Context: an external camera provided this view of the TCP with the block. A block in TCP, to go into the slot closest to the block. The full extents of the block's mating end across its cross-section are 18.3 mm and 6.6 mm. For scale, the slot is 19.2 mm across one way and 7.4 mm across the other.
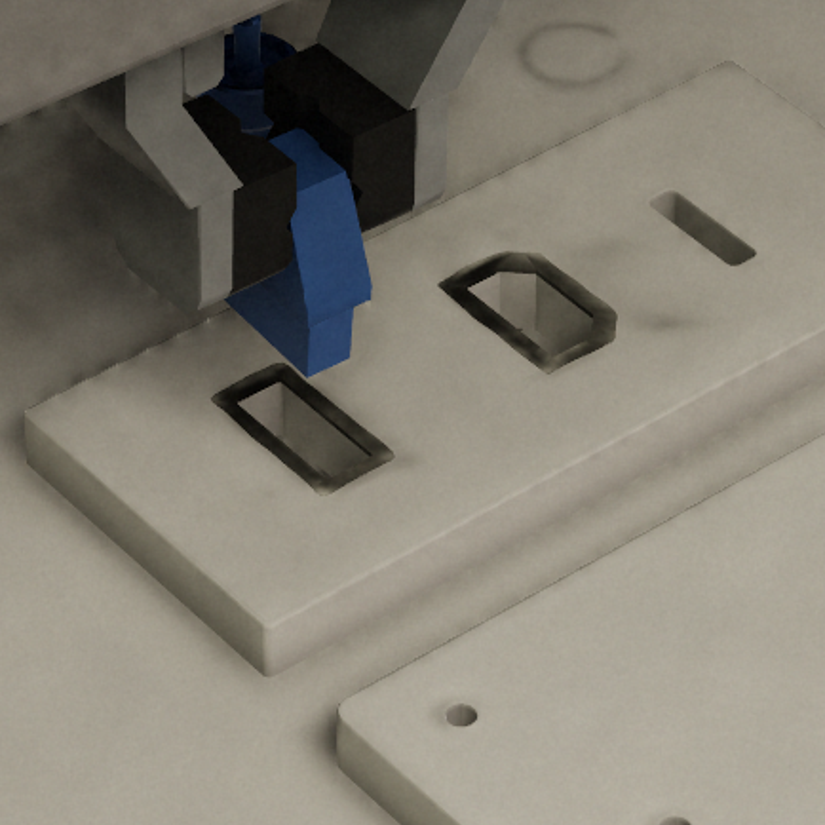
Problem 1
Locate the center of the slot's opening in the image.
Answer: [303, 427]
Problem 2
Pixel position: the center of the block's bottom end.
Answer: [284, 326]
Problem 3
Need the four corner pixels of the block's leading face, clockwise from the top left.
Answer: [218, 294], [261, 275], [350, 358], [306, 378]
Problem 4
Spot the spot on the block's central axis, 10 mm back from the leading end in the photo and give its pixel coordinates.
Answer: [287, 264]
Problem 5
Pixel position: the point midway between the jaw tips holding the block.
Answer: [280, 241]
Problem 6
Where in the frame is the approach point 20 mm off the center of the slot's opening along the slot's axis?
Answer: [300, 303]
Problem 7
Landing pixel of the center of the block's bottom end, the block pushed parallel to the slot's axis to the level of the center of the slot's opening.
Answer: [286, 426]
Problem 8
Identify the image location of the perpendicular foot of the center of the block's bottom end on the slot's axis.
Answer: [301, 328]
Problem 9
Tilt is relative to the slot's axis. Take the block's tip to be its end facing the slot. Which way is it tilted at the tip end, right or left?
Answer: left
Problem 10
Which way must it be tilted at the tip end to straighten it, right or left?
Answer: right
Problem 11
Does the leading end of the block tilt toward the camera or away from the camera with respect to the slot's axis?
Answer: Away
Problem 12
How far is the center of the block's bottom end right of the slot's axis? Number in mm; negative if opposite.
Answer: -2.1
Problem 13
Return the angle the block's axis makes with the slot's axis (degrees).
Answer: 3.8°
